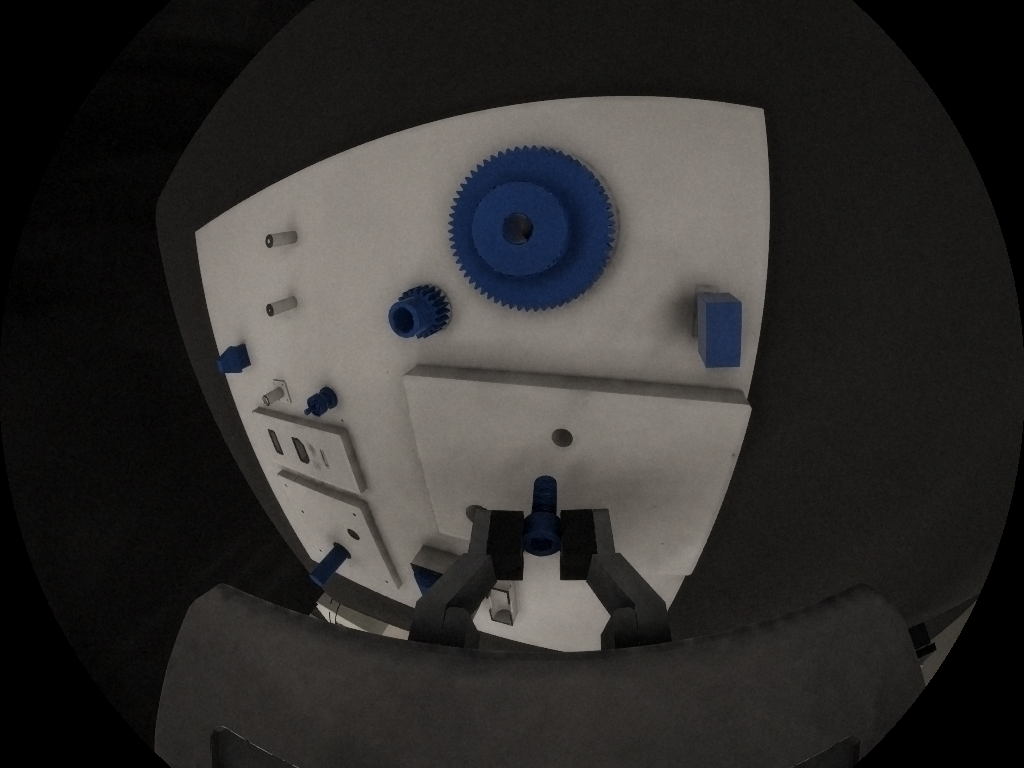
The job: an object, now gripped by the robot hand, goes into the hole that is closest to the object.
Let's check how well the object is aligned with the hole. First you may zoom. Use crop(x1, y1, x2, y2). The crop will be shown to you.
crop(460, 410, 610, 560)
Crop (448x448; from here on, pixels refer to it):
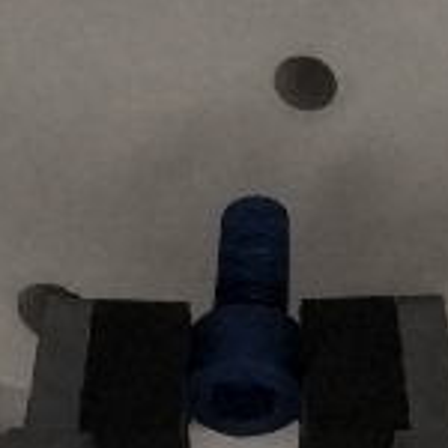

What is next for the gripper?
Tilt the object's tail end 11 deg to the left and 3 deg further from the camera, pivoting on its leading end. Move the object 3.1 mm nearer to the camera. Then push it straight in.

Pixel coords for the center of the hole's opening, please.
[304, 84]

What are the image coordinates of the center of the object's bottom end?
[255, 217]

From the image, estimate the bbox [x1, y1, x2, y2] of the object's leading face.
[221, 192, 289, 242]

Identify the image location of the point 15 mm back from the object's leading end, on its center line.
[249, 305]

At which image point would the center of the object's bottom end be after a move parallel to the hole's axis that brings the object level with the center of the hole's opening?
[299, 101]

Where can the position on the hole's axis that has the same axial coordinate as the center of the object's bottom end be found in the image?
[260, 199]
